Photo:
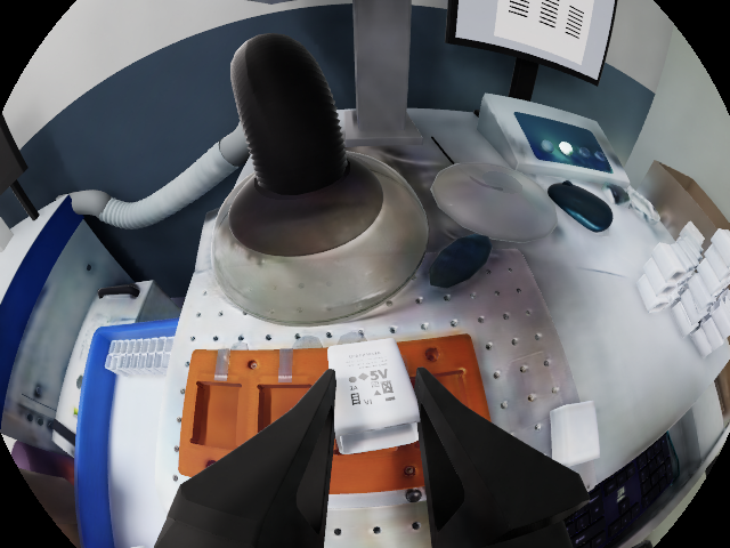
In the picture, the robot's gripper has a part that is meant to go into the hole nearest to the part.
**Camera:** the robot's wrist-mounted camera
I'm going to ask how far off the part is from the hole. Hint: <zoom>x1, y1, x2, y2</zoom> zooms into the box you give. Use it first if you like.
<zoom>320, 340, 470, 490</zoom>
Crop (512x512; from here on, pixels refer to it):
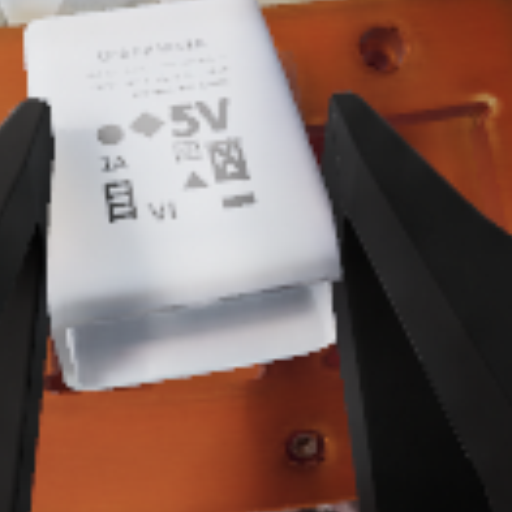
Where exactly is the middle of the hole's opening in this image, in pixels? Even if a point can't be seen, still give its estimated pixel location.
(143,263)
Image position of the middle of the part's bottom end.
(171,225)
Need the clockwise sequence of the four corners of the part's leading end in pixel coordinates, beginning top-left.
(39,113), (248,84), (330,347), (73,392)
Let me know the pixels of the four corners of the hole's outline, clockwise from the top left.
(33,146), (237,132), (265,379), (43,394)
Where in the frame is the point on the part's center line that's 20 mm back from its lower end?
(171,148)
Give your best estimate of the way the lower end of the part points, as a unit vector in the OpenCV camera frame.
[0.02, 0.84, 0.55]
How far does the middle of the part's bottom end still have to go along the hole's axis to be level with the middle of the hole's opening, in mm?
Hard to tell when looking along the axis: roughly 28 to 47 mm. A side view would help.
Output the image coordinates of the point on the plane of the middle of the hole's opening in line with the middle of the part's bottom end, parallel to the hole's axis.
(171,263)
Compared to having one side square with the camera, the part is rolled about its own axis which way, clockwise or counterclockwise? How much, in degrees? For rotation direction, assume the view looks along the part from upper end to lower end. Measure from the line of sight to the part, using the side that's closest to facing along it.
counterclockwise, 10 degrees
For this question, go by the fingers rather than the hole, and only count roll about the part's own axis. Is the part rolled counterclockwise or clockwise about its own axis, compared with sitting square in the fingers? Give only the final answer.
counterclockwise
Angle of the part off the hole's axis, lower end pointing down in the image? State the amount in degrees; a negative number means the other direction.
19
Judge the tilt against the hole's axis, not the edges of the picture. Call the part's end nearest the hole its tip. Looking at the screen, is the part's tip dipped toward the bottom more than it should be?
Yes
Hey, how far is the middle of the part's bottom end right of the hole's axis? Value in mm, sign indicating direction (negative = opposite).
4.9
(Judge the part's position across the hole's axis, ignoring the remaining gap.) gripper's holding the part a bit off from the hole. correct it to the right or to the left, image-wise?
to the left
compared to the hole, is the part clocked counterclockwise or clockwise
counterclockwise
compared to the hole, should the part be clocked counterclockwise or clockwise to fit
clockwise
